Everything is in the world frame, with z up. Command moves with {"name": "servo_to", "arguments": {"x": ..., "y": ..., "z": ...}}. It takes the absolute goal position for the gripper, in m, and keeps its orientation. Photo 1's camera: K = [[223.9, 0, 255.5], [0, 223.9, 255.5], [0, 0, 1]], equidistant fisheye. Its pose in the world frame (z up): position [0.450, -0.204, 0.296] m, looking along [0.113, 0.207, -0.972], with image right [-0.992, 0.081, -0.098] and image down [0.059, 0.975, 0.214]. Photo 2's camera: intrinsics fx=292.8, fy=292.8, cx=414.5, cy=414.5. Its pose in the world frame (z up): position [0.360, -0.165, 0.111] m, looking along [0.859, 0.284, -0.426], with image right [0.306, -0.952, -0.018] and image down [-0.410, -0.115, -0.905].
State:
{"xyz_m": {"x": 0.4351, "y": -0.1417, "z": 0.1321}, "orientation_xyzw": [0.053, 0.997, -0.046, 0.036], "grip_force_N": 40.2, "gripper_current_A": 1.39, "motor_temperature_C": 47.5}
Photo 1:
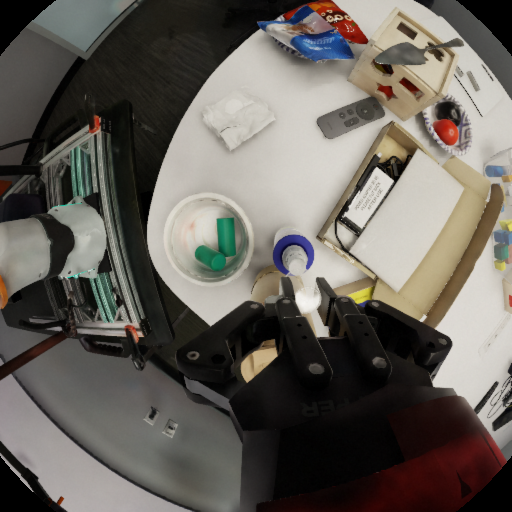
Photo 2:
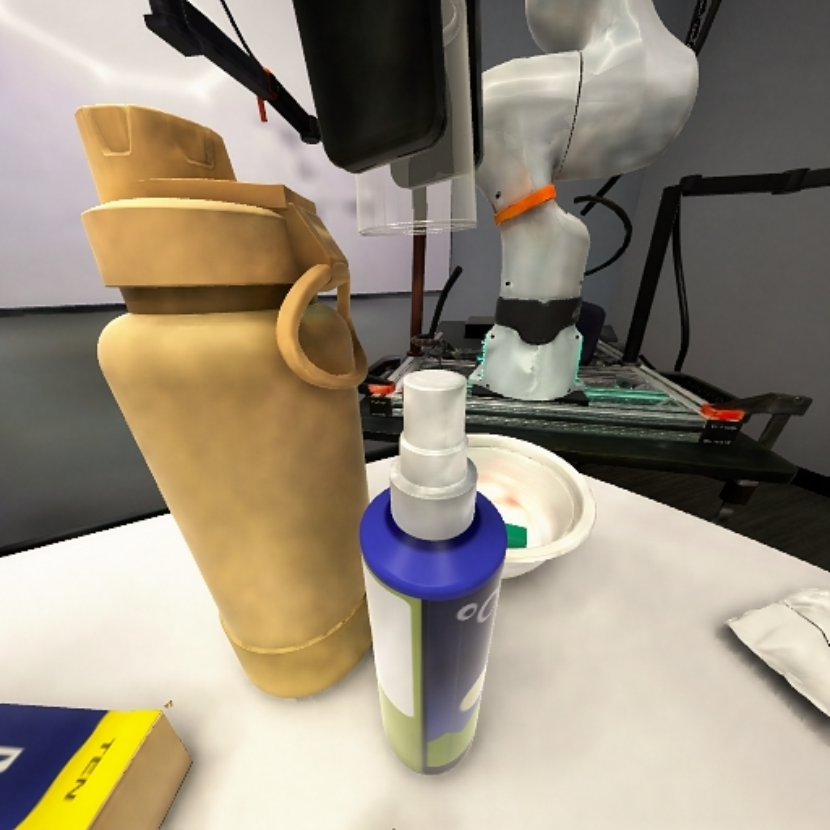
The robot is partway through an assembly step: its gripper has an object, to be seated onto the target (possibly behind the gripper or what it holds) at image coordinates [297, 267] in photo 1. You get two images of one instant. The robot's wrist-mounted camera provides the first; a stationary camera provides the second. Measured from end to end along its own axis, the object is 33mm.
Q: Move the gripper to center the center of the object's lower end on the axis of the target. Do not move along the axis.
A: {"name": "servo_to", "arguments": {"x": 0.4339, "y": -0.1466, "z": 0.1321}}
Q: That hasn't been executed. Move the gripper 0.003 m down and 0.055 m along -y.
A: {"name": "servo_to", "arguments": {"x": 0.4351, "y": -0.1967, "z": 0.1291}}
